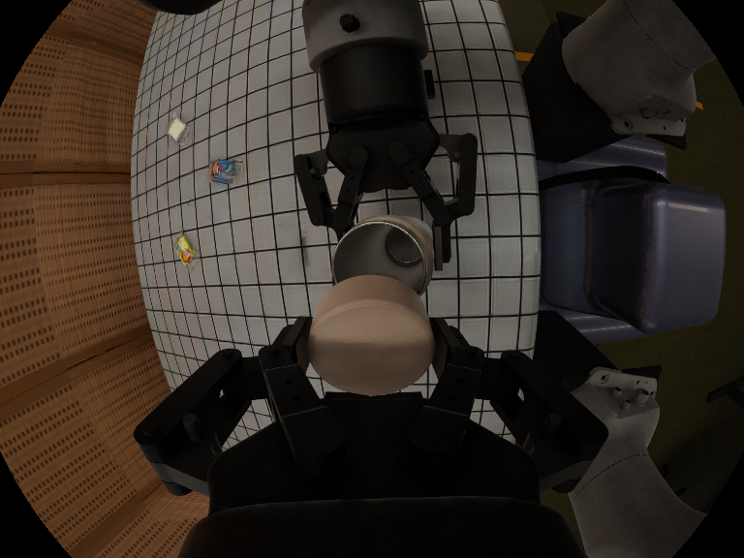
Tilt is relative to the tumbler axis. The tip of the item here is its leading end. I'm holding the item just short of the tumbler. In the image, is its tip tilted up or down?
Up
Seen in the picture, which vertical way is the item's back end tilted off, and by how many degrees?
Down, 15°
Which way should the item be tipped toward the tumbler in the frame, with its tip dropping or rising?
dropping
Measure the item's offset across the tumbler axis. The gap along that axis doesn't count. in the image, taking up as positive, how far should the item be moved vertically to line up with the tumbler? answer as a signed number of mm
+29.3 mm
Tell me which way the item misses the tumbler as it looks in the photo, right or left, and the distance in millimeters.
Left, 1.0 millimeters
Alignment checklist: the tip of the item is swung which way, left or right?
left
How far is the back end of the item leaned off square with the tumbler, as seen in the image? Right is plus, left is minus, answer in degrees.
13°
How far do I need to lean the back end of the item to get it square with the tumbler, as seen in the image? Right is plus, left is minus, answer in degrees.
-13°
